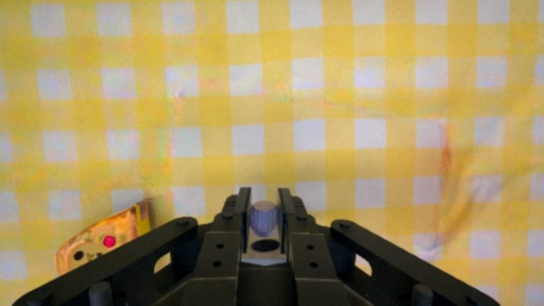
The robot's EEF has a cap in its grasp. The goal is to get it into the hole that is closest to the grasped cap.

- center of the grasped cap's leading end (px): (263, 229)
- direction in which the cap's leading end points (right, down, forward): [-0.03, 0.96, 0.28]
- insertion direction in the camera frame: [0.06, 1.00, 0.07]
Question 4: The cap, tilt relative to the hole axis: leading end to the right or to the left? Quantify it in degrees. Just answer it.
left, 4°
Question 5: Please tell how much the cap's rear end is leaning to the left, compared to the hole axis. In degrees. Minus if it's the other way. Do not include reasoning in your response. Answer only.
-4
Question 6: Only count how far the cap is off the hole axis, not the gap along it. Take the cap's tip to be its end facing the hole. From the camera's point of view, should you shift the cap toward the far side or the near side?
The near side
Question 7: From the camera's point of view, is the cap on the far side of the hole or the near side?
The far side
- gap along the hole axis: 9.2 mm
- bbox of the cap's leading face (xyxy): [250, 221, 277, 237]
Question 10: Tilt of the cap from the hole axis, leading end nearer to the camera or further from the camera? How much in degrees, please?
further, 13°
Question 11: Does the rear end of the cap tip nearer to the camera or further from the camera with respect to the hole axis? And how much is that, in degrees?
nearer, 13°
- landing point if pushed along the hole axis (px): (264, 243)
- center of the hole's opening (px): (265, 245)
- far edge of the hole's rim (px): (265, 239)
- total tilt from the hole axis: 13°
